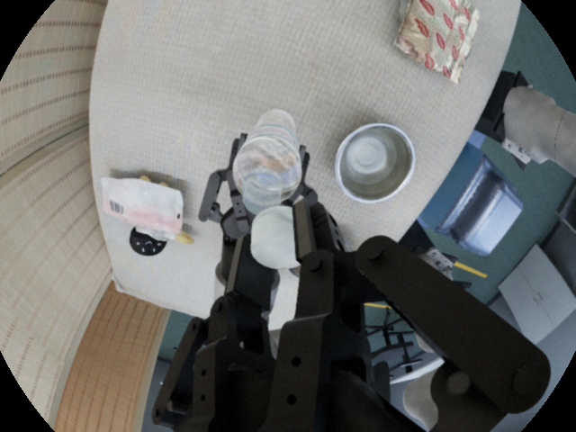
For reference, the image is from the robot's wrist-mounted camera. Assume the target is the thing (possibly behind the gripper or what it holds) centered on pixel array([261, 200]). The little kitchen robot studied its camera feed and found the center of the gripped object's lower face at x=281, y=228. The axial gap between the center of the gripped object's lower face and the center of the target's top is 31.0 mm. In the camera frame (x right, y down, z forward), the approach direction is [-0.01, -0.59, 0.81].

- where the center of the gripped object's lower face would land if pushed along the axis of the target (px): x=281, y=198
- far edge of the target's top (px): x=260, y=216
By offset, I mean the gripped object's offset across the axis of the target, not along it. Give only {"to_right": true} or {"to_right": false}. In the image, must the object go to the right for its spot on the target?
{"to_right": false}
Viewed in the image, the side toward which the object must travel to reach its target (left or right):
Left
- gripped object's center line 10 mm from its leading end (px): x=281, y=242
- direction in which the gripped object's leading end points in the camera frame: [-0.05, -0.65, 0.76]
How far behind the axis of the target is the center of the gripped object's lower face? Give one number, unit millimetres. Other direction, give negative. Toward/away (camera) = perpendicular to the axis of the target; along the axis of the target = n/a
-3
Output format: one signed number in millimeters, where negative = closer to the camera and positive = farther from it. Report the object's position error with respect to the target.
-3
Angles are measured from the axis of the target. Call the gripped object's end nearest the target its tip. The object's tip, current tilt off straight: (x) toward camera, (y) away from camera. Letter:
x
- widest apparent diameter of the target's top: 38 px
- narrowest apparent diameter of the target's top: 32 px
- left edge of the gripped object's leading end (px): x=251, y=226
